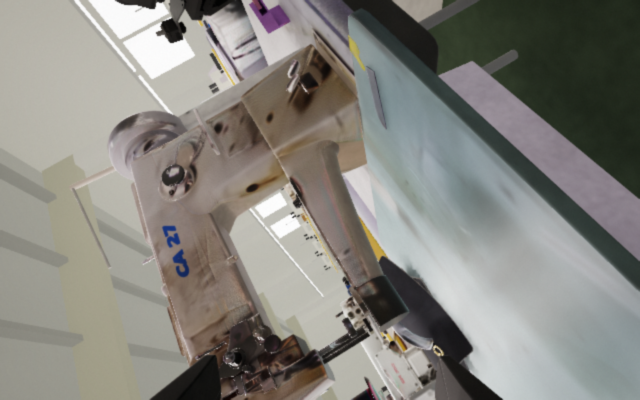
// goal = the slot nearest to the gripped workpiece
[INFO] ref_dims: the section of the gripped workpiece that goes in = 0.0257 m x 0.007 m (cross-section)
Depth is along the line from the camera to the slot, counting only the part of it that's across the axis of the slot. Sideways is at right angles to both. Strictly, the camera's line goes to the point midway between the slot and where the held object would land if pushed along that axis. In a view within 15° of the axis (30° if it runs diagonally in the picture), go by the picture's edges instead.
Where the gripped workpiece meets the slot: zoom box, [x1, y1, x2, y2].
[220, 0, 320, 100]
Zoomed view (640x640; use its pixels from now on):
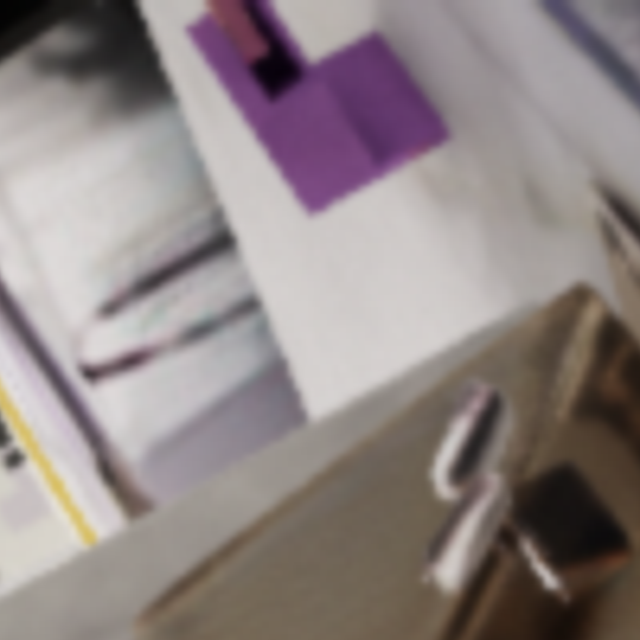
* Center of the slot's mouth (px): (260, 47)
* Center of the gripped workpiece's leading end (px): (248, 40)
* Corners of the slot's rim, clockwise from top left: (222, 24), (251, 1), (298, 71), (269, 94)
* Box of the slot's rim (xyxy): [222, 1, 298, 94]
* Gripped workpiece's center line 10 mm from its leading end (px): (231, 15)
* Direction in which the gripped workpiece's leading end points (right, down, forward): [0.29, 0.19, 0.94]
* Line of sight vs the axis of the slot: 45°
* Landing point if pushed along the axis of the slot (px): (254, 50)
